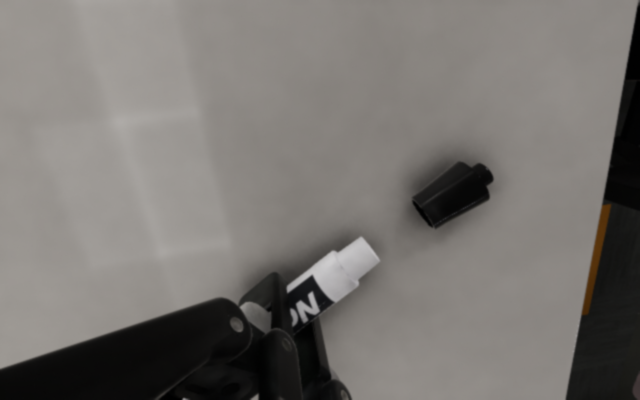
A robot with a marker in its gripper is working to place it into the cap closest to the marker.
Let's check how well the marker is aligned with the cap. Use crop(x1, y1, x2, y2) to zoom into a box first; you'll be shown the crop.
crop(240, 150, 460, 370)
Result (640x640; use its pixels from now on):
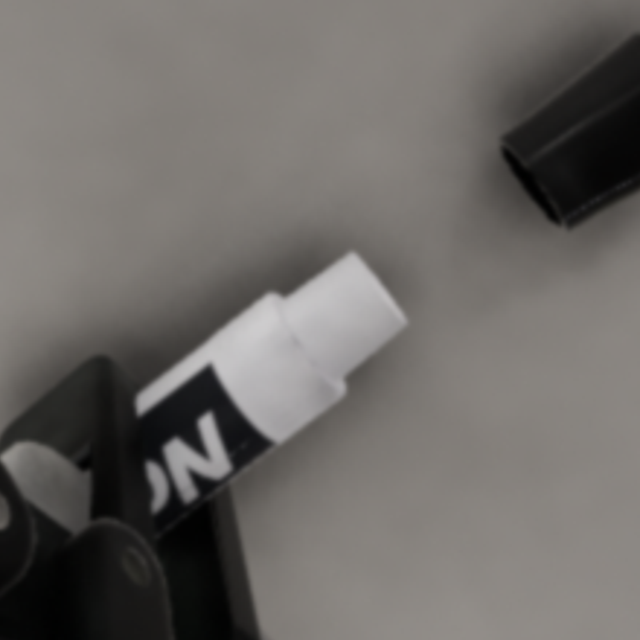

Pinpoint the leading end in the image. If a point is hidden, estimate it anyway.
(379, 287)

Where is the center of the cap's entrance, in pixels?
(530, 185)

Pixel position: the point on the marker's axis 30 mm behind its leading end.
(207, 418)

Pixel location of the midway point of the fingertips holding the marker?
(116, 450)

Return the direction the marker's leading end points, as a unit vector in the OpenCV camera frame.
[0.78, -0.62, -0.11]

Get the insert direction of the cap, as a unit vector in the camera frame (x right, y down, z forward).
[0.82, -0.57, -0.10]

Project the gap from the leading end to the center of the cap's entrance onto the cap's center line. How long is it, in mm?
24 mm

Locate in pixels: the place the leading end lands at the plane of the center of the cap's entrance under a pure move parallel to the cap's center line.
(534, 184)

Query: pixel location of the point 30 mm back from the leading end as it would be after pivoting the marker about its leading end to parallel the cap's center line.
(198, 408)

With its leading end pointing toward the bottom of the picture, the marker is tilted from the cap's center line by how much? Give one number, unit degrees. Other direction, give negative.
-4

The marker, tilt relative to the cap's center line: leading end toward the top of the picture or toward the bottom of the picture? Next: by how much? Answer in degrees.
Up, 4 degrees

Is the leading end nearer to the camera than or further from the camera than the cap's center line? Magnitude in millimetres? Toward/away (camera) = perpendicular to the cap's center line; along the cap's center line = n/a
Can't tell exactly from this view: somewhere between 6 mm nearer and 6 mm further. A closer look or another angle would help.

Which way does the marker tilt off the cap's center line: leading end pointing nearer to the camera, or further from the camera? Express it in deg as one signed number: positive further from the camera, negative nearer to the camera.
-1
